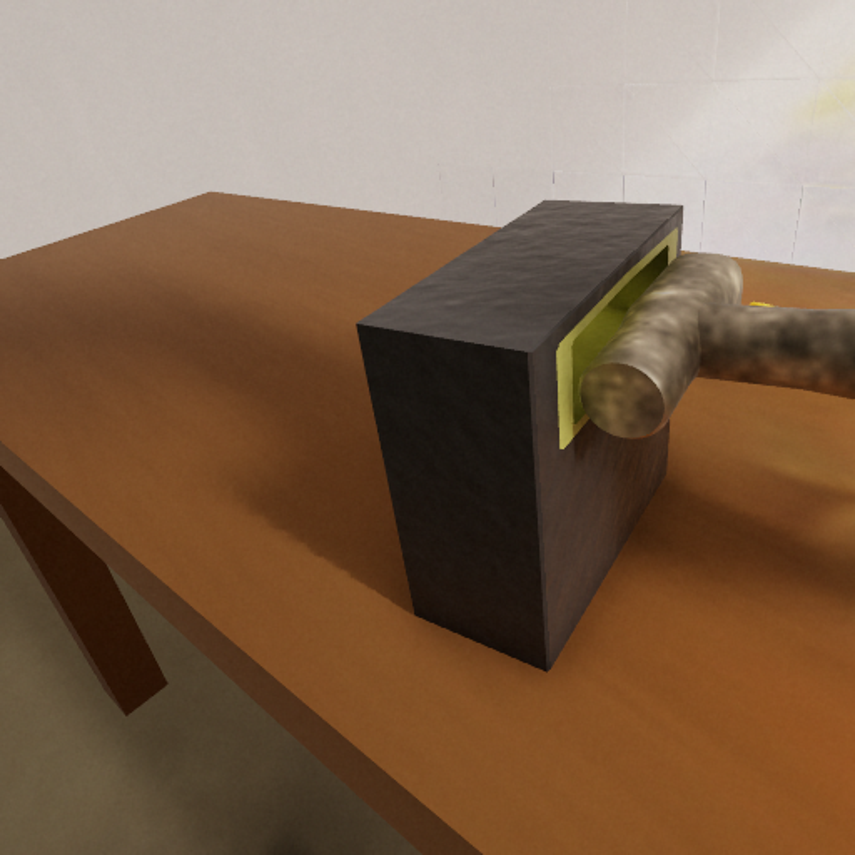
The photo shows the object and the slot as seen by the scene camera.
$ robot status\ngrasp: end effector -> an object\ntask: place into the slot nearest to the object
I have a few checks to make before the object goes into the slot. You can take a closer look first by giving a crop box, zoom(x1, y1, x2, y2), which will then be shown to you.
zoom(380, 80, 830, 530)
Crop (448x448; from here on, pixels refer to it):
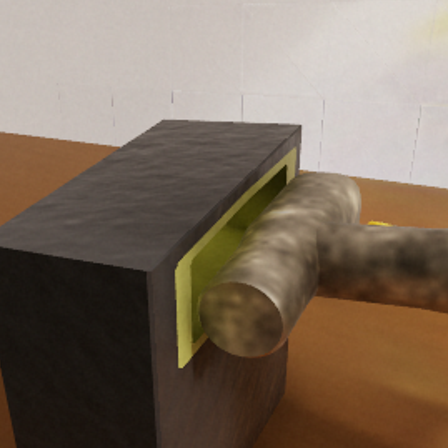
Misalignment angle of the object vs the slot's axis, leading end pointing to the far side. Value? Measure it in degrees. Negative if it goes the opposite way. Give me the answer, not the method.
0.7
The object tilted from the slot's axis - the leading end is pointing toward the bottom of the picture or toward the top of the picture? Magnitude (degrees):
2.8° down
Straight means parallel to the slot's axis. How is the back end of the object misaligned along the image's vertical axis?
Tilted up
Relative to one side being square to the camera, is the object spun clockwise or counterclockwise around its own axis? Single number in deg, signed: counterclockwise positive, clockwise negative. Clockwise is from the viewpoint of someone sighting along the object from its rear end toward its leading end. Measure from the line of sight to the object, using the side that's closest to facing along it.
26.9
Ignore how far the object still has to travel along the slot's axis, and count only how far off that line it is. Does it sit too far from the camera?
No.
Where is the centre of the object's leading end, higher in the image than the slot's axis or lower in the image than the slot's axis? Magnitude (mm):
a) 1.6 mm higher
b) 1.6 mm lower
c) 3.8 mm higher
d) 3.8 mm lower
b
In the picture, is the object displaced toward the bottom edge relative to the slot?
Yes
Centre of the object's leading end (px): [242, 252]
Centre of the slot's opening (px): [244, 246]
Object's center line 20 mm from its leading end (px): [327, 260]
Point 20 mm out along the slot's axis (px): [327, 257]
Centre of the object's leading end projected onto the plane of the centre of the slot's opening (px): [239, 252]
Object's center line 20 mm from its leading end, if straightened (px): [326, 264]
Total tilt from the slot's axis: 2.8°
